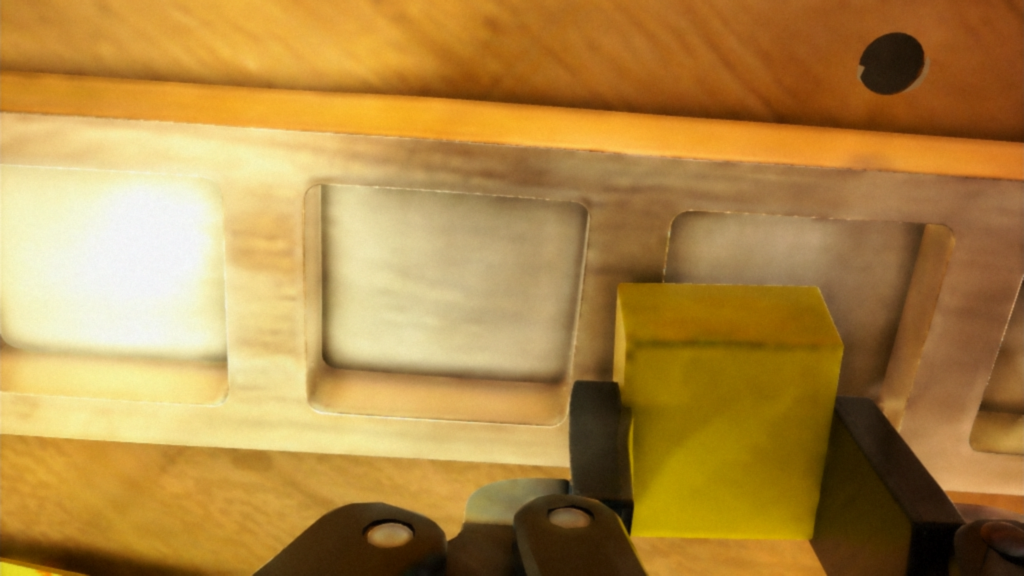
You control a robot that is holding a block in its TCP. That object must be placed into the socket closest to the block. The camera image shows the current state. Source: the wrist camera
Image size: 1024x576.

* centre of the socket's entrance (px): x=790, y=334
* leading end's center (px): x=708, y=380
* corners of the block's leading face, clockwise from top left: x=617, y=281, x=819, y=283, x=792, y=471, x=607, y=469
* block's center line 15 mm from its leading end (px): x=723, y=440
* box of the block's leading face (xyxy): [607, 281, 819, 471]
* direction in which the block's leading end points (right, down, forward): [0.01, -0.47, 0.88]
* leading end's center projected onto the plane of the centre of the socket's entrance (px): x=705, y=369
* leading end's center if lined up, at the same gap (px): x=794, y=344

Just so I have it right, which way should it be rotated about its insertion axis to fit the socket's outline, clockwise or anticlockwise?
Clockwise

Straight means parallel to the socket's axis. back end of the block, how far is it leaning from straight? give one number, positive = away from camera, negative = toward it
-2°

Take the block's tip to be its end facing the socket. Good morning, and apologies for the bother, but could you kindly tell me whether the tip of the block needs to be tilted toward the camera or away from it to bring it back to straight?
Toward

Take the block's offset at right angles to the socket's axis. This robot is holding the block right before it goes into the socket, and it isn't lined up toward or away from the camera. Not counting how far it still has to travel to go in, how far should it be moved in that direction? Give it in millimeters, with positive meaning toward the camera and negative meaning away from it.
+1.9 mm

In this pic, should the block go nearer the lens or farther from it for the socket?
Nearer

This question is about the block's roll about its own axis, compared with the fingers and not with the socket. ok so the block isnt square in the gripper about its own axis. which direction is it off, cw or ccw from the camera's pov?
ccw

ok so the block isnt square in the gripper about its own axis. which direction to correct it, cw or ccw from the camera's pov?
cw
